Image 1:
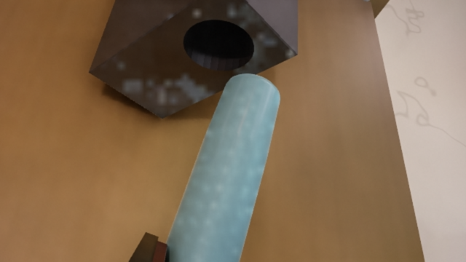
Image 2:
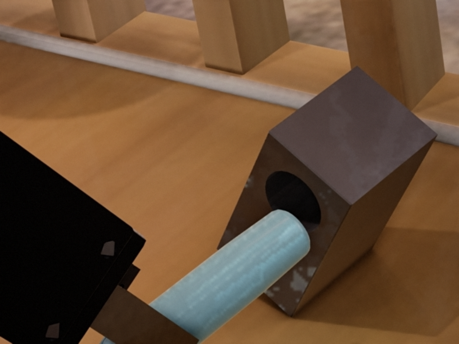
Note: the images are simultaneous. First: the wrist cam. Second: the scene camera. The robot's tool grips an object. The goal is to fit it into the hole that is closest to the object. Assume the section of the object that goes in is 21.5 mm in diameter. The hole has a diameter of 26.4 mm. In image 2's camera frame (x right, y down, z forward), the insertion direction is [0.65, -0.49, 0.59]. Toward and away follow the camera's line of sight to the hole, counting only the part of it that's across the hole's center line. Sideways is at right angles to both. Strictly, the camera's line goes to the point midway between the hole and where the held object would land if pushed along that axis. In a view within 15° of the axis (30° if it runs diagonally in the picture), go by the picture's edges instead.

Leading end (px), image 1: (254, 87)
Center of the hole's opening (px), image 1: (218, 47)
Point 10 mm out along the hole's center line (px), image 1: (215, 67)
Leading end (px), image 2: (294, 228)
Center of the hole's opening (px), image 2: (292, 202)
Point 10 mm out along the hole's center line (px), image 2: (275, 215)
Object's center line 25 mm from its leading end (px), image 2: (244, 268)
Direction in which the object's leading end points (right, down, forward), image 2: [0.73, -0.55, 0.41]
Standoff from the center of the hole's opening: 16.1 mm
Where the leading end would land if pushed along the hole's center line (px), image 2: (322, 206)
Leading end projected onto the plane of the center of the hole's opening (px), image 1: (257, 53)
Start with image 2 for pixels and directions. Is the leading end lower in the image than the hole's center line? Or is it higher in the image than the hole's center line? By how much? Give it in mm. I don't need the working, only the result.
8.0 mm lower
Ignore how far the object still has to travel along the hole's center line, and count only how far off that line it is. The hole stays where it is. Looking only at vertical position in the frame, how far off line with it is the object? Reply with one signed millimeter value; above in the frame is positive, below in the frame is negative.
-8.0 mm
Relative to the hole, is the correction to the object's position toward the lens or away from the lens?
Away from the lens
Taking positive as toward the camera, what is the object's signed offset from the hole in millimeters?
+12.3 mm
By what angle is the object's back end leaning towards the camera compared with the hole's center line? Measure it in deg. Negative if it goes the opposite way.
-12
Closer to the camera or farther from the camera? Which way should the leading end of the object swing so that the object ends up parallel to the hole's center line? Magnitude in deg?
12° farther
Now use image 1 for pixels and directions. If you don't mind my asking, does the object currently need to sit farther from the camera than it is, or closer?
closer
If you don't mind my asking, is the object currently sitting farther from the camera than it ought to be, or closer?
farther
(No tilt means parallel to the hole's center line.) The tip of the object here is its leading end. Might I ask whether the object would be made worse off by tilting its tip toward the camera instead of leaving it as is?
Yes
